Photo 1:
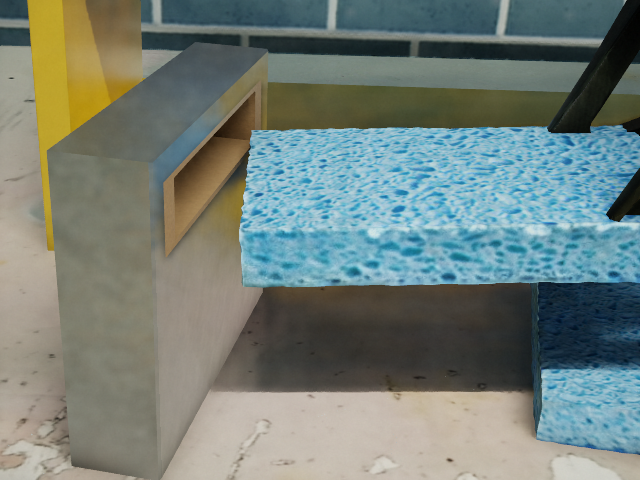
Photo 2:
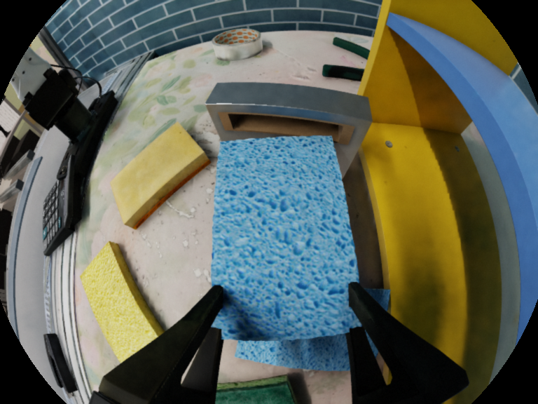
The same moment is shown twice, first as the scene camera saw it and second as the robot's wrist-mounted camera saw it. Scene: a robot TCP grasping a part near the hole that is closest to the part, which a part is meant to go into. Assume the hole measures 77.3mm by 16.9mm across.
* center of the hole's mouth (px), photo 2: (284, 125)
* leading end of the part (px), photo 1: (244, 199)
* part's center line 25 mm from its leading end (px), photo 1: (334, 198)
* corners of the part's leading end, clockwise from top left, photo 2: (219, 141), (331, 134), (327, 148), (225, 155)
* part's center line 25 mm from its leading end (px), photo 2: (278, 174)
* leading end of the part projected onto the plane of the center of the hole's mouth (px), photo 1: (215, 195)
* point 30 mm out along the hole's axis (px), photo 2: (276, 162)
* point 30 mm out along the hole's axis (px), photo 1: (325, 168)
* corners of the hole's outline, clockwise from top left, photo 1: (255, 89), (254, 141), (175, 240), (173, 176)
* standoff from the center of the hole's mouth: 9 mm
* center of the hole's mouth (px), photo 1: (220, 156)

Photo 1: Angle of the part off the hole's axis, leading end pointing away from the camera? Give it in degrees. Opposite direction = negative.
-11.6

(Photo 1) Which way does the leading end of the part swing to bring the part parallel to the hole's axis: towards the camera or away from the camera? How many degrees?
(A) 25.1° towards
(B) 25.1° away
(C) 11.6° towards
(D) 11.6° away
D
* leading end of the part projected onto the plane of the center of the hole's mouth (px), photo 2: (278, 134)

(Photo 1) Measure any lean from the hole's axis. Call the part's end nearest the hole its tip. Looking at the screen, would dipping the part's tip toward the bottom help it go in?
No
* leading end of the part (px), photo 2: (276, 143)
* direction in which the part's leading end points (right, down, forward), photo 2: [-0.04, -0.92, 0.39]
